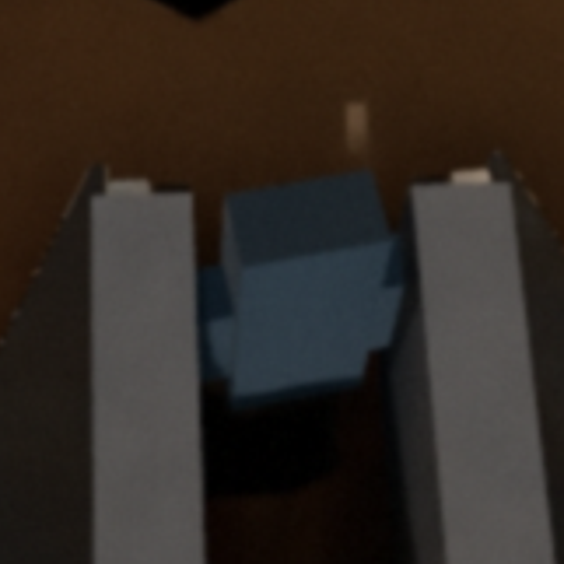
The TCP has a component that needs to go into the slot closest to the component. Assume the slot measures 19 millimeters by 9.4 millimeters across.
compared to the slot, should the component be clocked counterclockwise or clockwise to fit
clockwise
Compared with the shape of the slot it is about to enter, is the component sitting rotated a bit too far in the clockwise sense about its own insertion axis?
No
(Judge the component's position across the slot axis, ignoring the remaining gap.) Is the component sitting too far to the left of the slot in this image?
No
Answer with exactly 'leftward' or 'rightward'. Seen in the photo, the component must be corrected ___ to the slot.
leftward
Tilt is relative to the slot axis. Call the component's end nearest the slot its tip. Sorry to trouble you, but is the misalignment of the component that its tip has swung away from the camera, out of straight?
No
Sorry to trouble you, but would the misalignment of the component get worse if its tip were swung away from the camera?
No
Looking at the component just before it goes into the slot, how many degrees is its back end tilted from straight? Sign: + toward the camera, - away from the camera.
-5°
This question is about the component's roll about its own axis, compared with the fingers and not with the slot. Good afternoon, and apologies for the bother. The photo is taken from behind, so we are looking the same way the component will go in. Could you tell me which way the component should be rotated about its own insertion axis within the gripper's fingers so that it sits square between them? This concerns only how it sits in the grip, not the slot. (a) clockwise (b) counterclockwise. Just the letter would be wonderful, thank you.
a
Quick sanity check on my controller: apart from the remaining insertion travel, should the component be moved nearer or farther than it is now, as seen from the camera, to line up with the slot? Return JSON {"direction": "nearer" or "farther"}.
{"direction": "nearer"}
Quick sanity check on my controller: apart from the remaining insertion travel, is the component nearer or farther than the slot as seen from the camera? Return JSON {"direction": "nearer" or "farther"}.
{"direction": "farther"}
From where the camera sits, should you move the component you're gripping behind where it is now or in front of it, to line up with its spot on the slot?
In front
